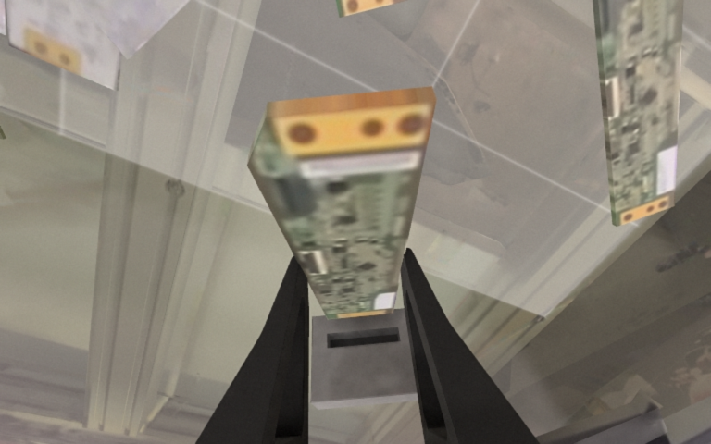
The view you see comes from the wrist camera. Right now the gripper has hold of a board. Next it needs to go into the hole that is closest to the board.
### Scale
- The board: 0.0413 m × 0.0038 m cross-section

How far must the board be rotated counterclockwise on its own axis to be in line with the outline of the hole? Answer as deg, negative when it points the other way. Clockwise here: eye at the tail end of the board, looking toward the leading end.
0

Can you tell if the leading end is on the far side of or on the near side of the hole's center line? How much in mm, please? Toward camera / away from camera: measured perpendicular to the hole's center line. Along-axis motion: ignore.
far side, 10.8 mm

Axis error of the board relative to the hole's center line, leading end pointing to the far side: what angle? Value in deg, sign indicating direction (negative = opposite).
8

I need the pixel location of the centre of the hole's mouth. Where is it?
(363, 337)

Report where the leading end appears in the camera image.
(359, 313)

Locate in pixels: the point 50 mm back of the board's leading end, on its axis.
(356, 288)

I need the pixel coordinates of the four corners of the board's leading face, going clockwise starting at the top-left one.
(327, 313), (392, 307), (392, 313), (327, 319)

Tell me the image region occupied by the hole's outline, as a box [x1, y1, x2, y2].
[327, 327, 400, 348]

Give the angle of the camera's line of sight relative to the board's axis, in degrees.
14 degrees

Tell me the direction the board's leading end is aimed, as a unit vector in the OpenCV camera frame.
[0.05, 0.50, 0.86]

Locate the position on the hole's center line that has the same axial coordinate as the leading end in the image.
(362, 330)

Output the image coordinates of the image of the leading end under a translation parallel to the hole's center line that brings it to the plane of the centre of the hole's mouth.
(361, 321)
